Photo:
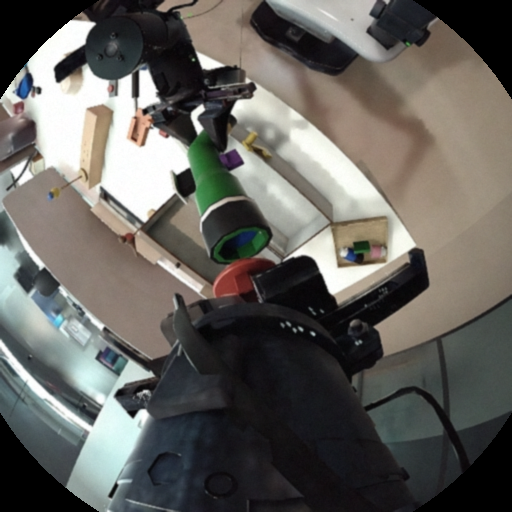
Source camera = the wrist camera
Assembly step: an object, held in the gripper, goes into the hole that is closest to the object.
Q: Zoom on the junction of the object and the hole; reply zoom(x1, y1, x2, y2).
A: zoom(170, 200, 300, 330)
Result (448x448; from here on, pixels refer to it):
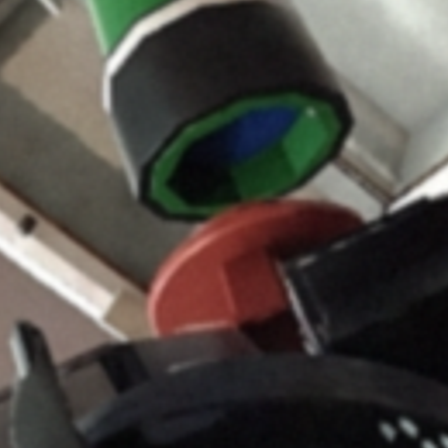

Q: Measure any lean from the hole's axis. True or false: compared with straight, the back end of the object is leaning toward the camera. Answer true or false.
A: true

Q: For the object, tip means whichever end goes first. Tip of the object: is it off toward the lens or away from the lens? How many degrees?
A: Away from the lens, 17°

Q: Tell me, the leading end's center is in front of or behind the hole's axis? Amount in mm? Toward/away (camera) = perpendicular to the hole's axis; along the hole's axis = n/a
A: 0.1 mm behind

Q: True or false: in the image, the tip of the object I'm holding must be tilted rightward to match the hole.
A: False

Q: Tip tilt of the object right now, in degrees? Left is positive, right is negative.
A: -2°
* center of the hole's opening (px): (248, 161)
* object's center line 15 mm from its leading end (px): (274, 301)
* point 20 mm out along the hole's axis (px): (276, 225)
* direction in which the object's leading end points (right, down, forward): [-0.30, -0.68, 0.67]
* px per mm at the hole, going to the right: 3.8
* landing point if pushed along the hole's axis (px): (222, 172)
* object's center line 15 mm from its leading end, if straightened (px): (279, 307)
